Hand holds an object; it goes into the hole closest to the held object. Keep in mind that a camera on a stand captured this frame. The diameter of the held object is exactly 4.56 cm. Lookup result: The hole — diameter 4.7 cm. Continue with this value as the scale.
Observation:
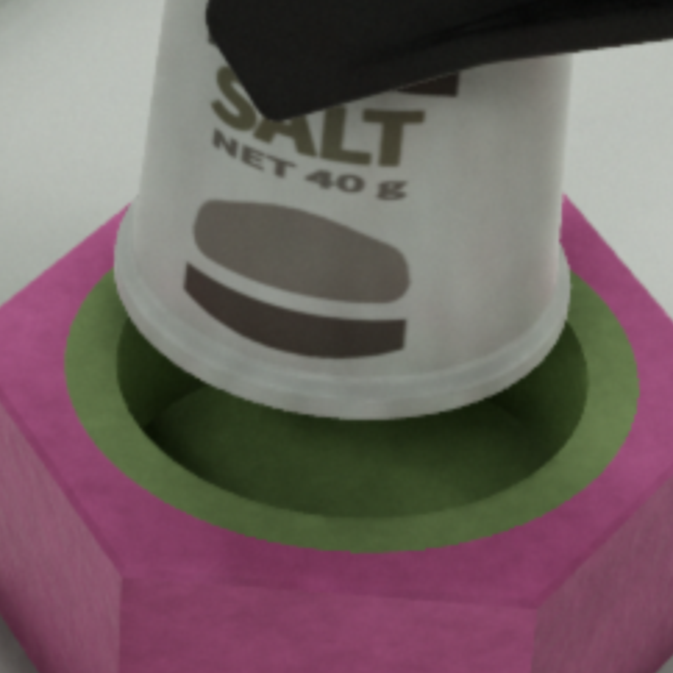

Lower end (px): (342, 282)
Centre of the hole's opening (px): (353, 367)
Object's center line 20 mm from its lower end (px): (359, 119)
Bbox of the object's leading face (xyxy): [114, 152, 566, 422]
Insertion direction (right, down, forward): [-0.11, 0.78, 0.62]
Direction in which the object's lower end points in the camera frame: [-0.14, 0.79, 0.60]
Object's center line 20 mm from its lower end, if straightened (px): (352, 120)
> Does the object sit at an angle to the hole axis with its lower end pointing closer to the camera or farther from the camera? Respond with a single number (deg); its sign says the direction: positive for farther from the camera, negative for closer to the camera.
-1
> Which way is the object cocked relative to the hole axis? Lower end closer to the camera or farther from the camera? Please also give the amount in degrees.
Closer, 1 deg
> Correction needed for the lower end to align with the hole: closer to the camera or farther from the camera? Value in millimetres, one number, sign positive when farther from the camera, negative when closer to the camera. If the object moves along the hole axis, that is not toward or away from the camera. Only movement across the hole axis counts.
-8
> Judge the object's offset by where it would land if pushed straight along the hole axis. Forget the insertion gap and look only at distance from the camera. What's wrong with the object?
Too far from the camera.
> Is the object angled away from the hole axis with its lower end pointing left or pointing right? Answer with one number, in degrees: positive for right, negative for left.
-2
